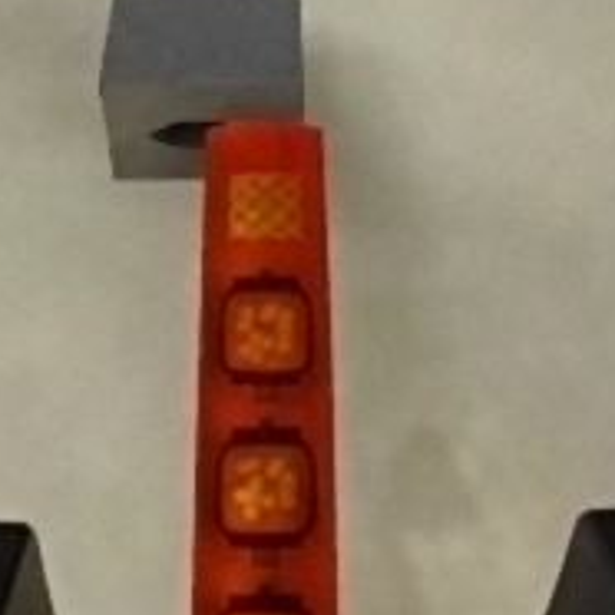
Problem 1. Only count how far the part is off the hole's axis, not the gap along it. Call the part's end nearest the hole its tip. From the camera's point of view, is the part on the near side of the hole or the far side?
The near side.

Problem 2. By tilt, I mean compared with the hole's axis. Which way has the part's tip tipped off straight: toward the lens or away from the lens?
Toward the lens, by 10°.

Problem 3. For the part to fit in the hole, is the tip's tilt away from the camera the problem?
No

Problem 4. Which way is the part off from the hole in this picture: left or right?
right

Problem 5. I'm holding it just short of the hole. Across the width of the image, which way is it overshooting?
To the right.

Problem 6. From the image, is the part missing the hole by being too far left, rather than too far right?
No
